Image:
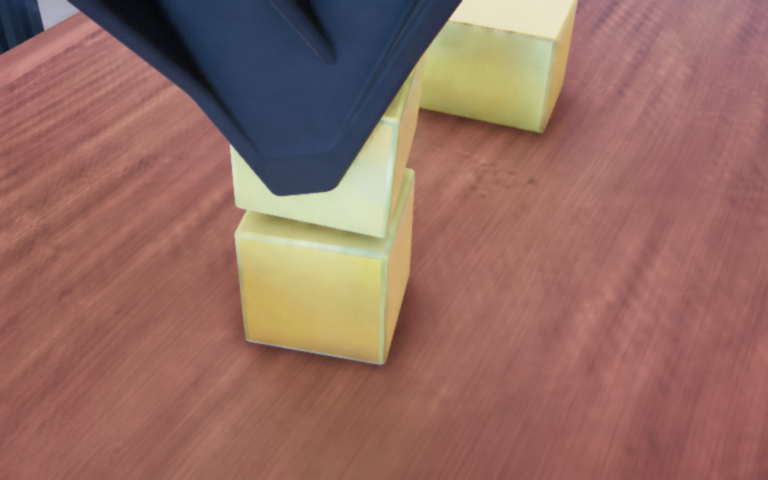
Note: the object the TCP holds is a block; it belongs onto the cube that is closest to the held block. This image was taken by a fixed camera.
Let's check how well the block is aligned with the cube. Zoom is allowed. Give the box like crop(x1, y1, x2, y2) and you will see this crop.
crop(180, 0, 490, 310)
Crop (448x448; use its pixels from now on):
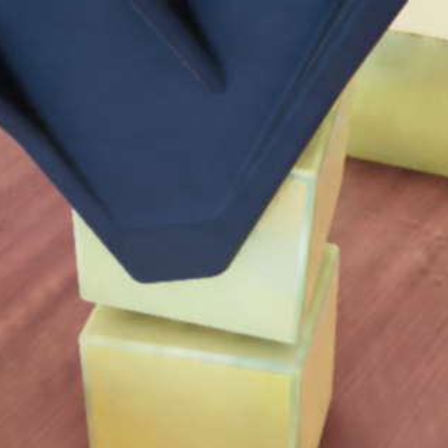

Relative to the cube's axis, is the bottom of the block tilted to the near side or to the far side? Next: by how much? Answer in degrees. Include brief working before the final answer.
If it were straight, the block would be seen about 55° from end-on
It's seen about 43° from end-on
Its top leans 55 - 43 = 12° to the near side, so its bottom points to the far side
=> 12° to the far side

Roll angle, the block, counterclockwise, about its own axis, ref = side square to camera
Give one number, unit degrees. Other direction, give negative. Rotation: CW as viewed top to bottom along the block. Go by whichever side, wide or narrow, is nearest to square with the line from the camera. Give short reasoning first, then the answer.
Across its bottom, its midline runs from [112, 218] to [321, 260]
Square to the camera, that would run from [107, 234] to [323, 243]
So it's rolled about 12° clockwise
=> -12

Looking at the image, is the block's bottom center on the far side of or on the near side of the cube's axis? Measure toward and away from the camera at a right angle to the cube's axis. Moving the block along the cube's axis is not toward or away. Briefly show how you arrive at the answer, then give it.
Bottom at [216, 239], cube at [215, 286]
Gap along the axis ≈ 6.0 mm
Pushed straight on, it lands at [216, 275]
Its miss has a component of 11.5 px to the far side
Scale that way ≈ 4.42 px/mm
Offset = 11.5 / 4.42 = 2.6 mm
=> Far side

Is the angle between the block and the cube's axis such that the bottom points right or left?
Left

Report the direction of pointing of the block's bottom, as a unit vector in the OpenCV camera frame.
[-0.07, 0.62, 0.78]

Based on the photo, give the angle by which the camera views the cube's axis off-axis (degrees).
53
